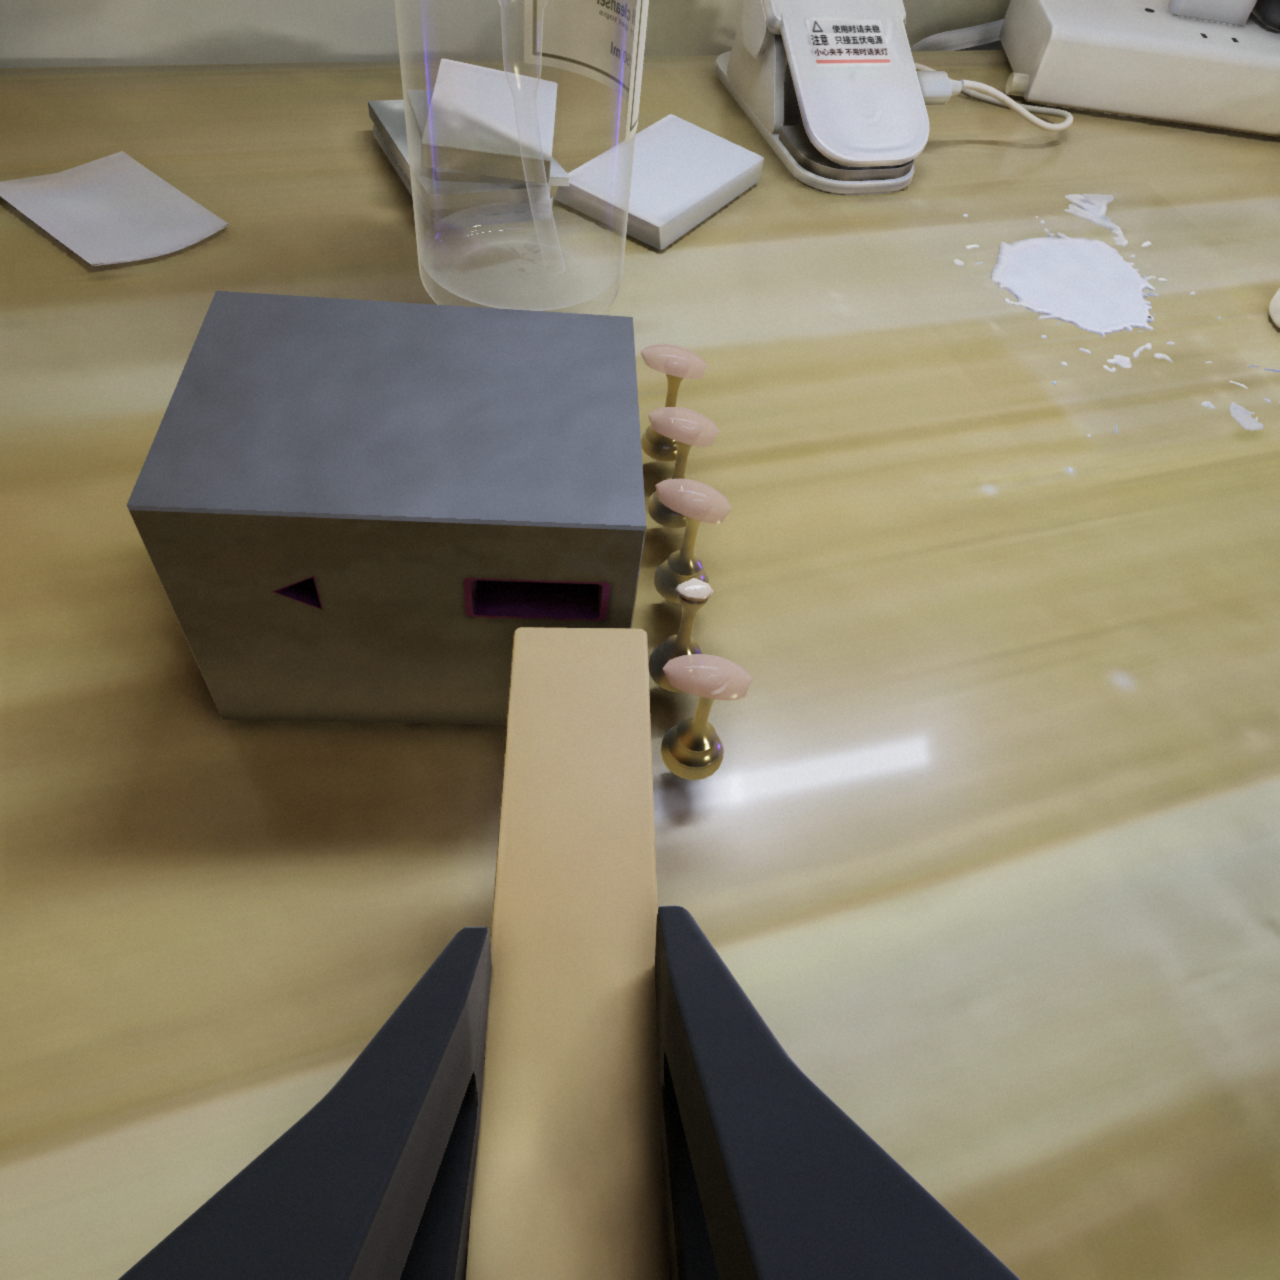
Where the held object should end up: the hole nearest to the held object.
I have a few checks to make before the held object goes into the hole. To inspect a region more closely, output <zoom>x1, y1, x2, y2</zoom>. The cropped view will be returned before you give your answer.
<zoom>200, 420, 880, 1100</zoom>
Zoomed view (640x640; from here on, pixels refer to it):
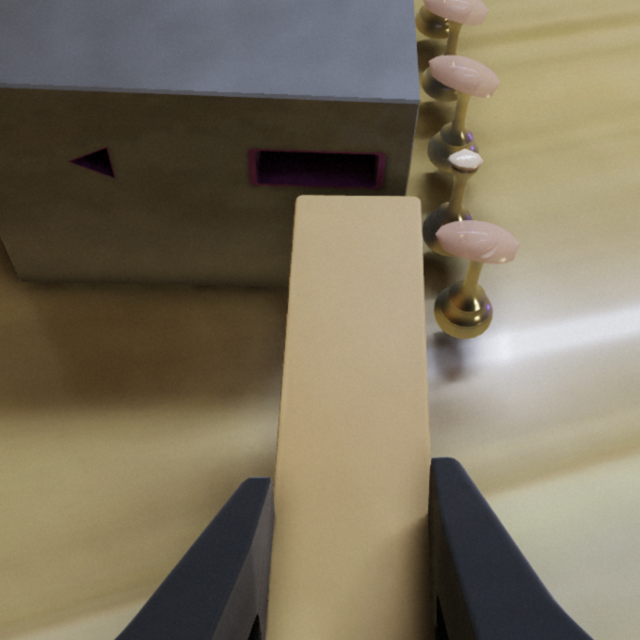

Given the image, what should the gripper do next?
Twist the held object 3.0° clockwise, as seen from its back end. Shift the held object 6.8 mm to the left and 4.3 mm away from the viewer. Then push it straight in.
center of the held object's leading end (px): (358, 209)
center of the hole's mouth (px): (317, 169)
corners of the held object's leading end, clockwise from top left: (295, 193), (420, 194), (418, 224), (298, 223)
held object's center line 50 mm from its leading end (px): (352, 524)
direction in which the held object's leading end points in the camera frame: [-0.02, -0.78, 0.63]
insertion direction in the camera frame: [-0.04, -0.79, 0.62]

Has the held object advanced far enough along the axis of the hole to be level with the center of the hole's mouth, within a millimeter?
no
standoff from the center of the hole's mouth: 11.8 mm
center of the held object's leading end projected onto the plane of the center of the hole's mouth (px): (358, 153)
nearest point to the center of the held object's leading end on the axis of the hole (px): (315, 224)
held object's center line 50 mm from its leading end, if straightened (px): (360, 525)
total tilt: 1.3°
